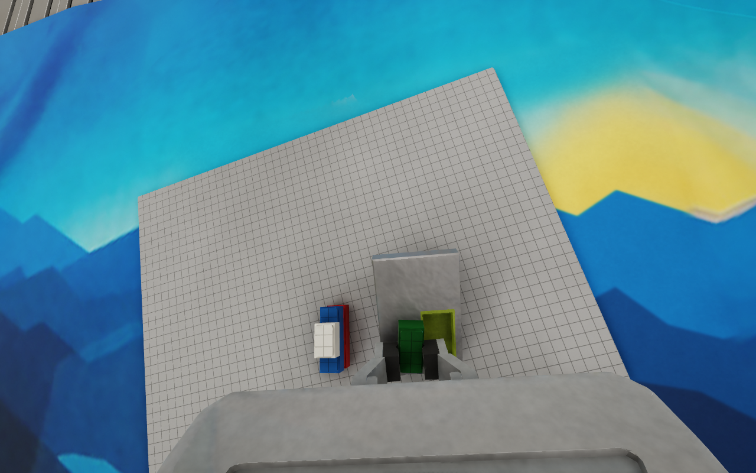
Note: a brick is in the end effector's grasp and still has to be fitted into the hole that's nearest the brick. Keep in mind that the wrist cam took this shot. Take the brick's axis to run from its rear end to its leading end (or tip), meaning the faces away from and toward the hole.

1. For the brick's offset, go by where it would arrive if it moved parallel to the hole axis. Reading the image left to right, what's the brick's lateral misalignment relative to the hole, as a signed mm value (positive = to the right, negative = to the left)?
-19.1 mm
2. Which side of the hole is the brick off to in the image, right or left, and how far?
Left, 19.1 mm
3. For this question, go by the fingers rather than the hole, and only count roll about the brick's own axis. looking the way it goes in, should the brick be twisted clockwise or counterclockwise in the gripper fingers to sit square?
counterclockwise
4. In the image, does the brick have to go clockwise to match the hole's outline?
No.
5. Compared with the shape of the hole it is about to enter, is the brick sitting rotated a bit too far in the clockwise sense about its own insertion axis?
Yes
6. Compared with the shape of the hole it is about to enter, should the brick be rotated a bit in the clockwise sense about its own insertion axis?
No
